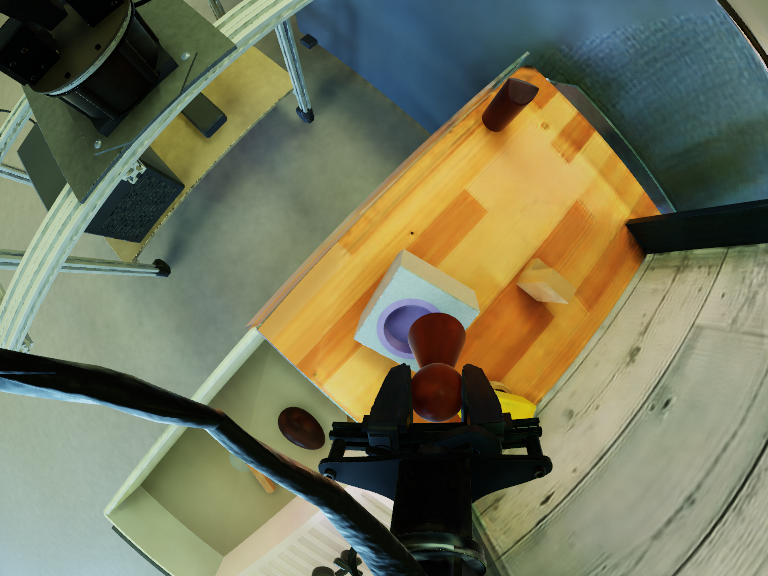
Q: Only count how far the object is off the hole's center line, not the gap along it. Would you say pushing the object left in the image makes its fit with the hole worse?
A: No
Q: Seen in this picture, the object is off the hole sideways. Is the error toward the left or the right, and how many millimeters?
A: Toward the right, 17.6 mm
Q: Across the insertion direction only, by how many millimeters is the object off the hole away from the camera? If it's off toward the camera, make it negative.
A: -8.0 mm
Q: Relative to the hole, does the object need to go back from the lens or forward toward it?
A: Back from the lens, 8.0 mm.
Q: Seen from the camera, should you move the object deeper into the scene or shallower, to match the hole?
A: Deeper
